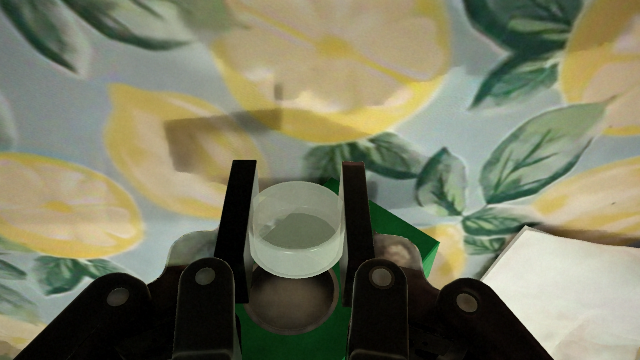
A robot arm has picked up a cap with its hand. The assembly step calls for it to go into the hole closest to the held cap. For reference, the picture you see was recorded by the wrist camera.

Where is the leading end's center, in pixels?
(297, 242)
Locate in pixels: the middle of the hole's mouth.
(290, 289)
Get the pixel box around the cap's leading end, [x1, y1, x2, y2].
[248, 209, 345, 280]
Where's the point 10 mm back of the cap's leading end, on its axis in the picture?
(296, 217)
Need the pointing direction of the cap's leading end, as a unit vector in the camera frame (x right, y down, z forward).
[-0.02, 0.77, 0.64]
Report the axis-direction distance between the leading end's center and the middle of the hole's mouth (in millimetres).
37 mm
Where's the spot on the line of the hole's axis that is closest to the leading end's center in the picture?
(287, 224)
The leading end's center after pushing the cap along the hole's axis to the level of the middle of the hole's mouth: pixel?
(298, 305)
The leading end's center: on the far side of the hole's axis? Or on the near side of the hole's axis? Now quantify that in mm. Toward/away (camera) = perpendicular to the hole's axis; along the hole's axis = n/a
Near side, 7 mm
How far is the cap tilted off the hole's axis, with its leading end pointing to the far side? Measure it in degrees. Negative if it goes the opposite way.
-7
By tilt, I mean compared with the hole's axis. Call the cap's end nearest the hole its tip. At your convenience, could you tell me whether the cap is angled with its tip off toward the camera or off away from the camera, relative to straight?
Toward
